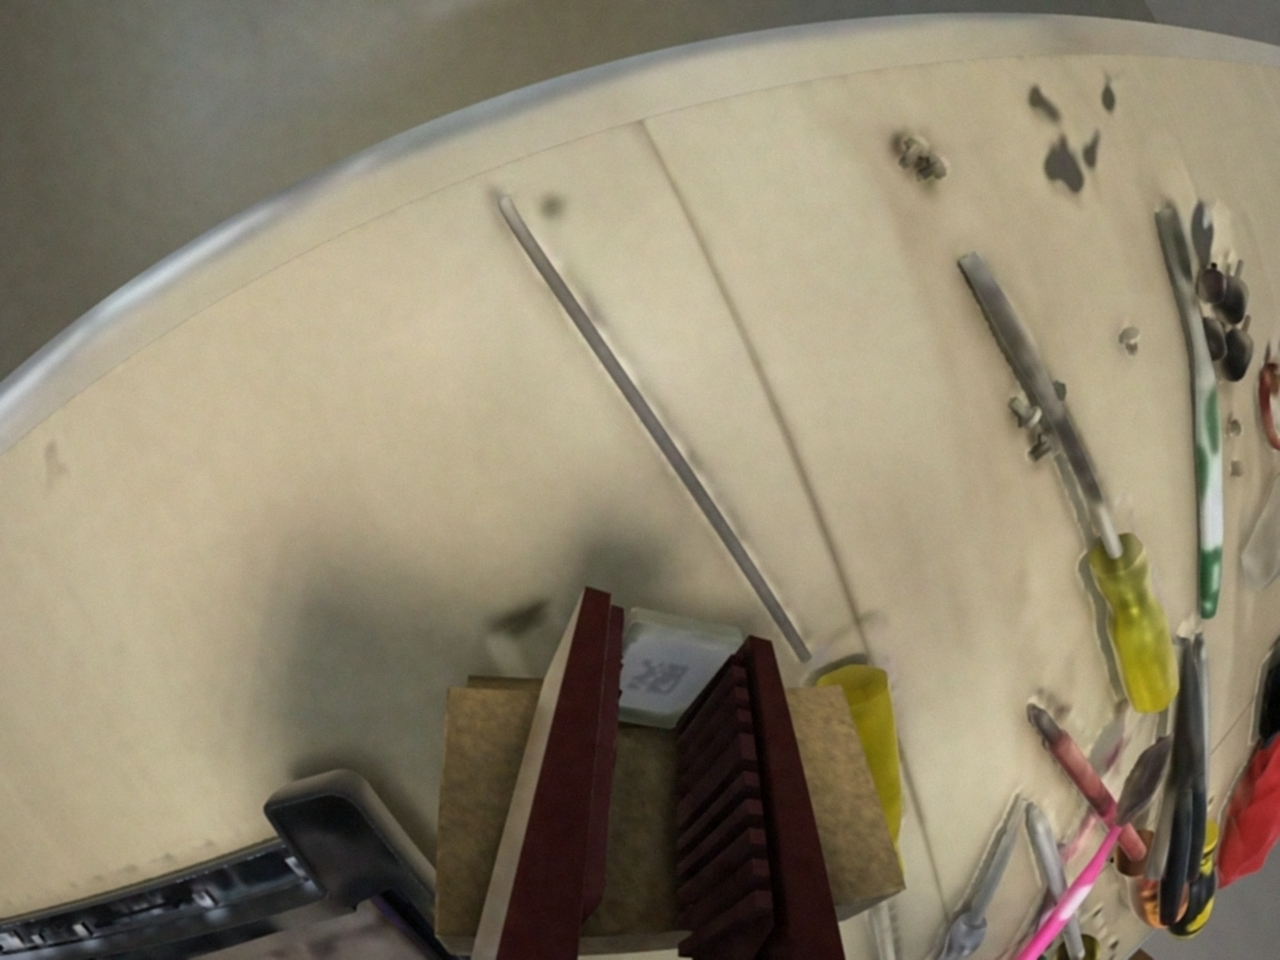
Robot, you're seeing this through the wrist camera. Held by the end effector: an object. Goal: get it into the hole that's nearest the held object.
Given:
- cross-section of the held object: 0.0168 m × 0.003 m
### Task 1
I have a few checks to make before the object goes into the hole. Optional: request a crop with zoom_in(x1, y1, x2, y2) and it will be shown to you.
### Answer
zoom_in(480, 560, 710, 790)
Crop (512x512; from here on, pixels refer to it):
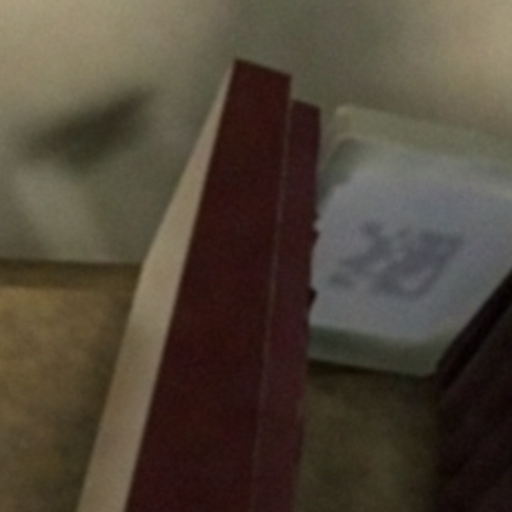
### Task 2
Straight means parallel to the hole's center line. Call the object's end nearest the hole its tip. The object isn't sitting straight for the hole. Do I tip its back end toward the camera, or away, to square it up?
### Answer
Toward
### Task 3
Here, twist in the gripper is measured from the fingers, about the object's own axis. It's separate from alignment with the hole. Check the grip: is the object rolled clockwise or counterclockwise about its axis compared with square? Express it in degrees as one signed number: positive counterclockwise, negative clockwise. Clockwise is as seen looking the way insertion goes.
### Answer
+6.5
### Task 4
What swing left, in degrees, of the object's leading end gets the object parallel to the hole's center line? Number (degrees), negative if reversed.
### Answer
-10.2
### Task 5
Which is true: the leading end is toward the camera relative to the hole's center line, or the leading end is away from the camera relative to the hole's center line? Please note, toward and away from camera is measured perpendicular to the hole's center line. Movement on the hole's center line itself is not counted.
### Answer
Toward
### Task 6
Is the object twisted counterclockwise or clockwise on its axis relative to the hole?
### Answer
Clockwise
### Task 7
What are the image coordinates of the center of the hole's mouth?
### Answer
(322, 353)
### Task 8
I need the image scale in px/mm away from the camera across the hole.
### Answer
11.2
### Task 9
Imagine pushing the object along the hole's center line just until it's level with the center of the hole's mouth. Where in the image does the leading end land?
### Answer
(320, 360)
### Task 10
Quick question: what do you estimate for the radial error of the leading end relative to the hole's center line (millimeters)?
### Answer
0.6 mm
